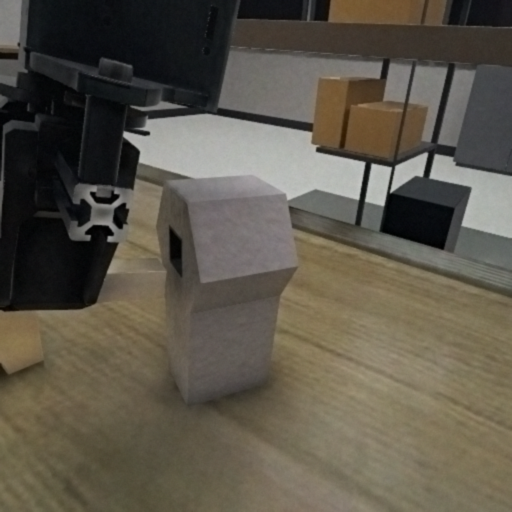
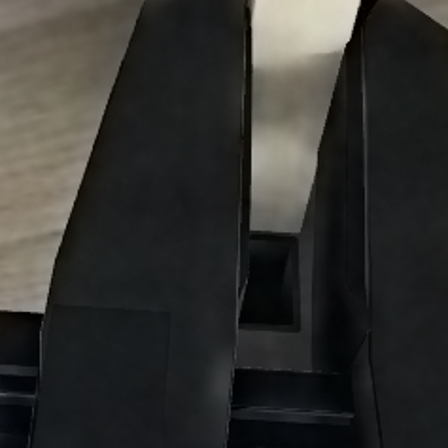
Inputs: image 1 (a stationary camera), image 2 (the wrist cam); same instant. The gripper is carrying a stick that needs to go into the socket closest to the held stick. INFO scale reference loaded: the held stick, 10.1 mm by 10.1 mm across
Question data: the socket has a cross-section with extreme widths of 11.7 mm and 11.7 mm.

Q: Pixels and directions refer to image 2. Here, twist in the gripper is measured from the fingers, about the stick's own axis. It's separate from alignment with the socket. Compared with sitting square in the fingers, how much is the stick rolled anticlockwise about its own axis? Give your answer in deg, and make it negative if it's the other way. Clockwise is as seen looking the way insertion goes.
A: 0

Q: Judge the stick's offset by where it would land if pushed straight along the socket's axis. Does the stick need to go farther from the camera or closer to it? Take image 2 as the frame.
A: Closer to the camera, by 10 mm.

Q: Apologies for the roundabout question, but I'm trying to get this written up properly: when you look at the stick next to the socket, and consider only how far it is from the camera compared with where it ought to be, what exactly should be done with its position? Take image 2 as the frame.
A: Move it closer to the camera

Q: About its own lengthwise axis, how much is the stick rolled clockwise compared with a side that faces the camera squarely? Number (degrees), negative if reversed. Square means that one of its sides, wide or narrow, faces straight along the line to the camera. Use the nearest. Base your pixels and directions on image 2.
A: -9

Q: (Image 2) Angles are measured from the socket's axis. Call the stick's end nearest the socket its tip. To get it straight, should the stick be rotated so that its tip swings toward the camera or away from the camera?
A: Toward the camera

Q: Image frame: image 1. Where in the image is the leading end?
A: [160, 277]

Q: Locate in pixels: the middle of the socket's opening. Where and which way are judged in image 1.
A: [175, 251]

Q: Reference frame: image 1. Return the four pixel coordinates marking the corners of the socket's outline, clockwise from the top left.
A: [169, 227], [181, 241], [181, 274], [170, 260]

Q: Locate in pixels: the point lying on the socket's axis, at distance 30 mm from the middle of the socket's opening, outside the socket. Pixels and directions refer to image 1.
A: [76, 264]

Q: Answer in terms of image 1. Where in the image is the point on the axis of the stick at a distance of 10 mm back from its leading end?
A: [130, 279]

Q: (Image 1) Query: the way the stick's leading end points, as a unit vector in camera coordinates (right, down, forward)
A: [0.86, -0.02, 0.51]

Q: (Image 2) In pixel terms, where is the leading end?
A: [261, 195]

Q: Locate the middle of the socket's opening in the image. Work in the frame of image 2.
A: [246, 280]

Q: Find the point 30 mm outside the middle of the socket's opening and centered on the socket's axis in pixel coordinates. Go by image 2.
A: [275, 136]

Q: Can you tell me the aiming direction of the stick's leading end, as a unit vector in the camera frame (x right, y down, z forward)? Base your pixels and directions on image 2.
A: [-0.07, 0.64, 0.77]

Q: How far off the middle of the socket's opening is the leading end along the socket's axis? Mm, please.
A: 5 mm

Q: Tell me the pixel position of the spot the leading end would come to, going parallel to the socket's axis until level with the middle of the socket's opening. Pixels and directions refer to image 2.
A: [257, 215]

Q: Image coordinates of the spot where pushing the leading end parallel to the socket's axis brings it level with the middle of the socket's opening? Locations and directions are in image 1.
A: [174, 275]

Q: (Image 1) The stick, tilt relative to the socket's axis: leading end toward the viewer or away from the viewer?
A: Away
